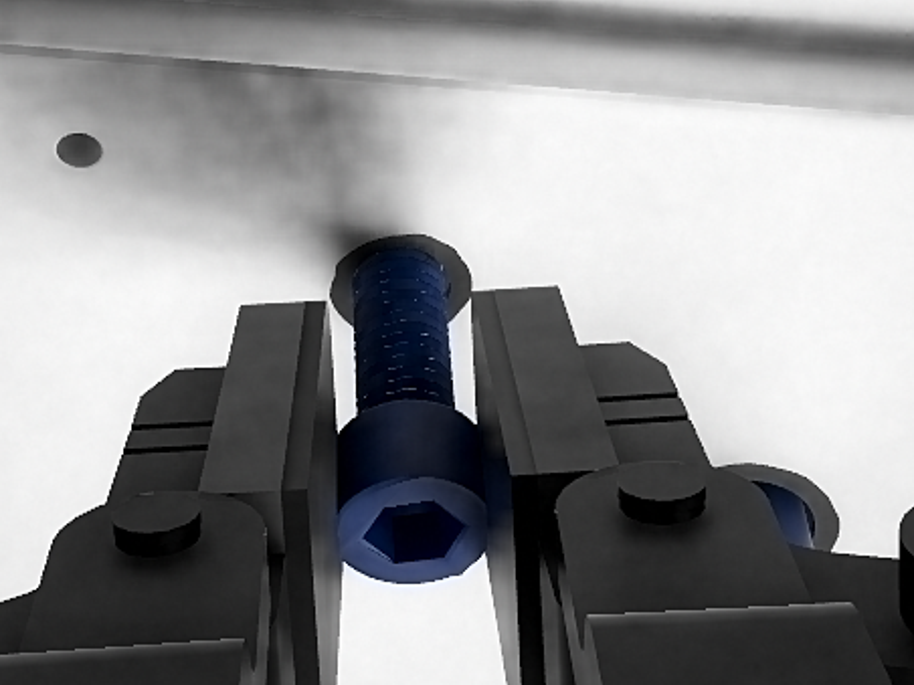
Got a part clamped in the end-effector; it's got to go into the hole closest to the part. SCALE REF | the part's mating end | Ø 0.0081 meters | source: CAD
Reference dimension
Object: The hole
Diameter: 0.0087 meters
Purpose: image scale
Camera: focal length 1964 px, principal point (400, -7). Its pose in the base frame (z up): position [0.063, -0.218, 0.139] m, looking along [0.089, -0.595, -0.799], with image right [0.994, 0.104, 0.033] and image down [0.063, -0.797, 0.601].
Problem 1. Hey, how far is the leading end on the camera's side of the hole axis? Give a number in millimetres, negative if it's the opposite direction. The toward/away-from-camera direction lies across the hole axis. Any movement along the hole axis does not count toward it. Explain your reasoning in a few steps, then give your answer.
Leading end at (398, 278), hole at (401, 287)
Gap along the axis ≈ 0.5 mm
Pushed straight in, it lands at (397, 274)
Its miss has a component of 13.1 px closer to the camera
Scale that way ≈ 7.99 px/mm
Offset = 13.1 / 7.99 = 1.6 mm
=> 1.6

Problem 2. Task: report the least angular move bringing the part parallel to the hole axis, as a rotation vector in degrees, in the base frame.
[2, 0, 0]

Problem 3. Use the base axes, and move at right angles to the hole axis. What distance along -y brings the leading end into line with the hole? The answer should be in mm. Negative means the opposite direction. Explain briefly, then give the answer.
Move right ≈ 0.3 mm, along [0.99, 0.14, 0.00]
Move farther from the camera ≈ 1.6 mm, along [0.14, -0.99, 0.00]
y: 0.3 × 0.14 + 1.6 × -0.99 = -1.5 mm
=> 1.5

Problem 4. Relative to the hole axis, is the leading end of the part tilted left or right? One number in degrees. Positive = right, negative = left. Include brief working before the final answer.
Leading end at (398, 278)
20 mm back along its center line: (408, 449)
If it were straight, that would be at (405, 456)
The difference has a component of 2.7 px right
At about 12.47 px/mm, that's 2.7 / 12.47 = 0.2 mm
Its rear end leans asin(0.2 / 20) = 1° that way, so its leading end points left
=> -1

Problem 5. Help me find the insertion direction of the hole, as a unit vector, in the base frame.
[0.00, 0.00, -1.00]

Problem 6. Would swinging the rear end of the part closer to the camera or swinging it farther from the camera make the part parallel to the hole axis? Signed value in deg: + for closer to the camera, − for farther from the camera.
-2

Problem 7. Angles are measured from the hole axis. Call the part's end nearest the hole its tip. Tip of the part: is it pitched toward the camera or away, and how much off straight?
Away, 2°

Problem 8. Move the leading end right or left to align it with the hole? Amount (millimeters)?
Right, 0.3 mm

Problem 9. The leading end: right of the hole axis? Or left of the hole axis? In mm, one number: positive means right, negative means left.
-0.3
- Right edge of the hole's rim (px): (451, 285)
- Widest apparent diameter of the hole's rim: 99 px
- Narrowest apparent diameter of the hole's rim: 70 px
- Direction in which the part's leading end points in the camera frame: [-0.04, -0.57, 0.82]
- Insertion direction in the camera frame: [-0.03, -0.60, 0.80]
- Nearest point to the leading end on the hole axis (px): (401, 291)
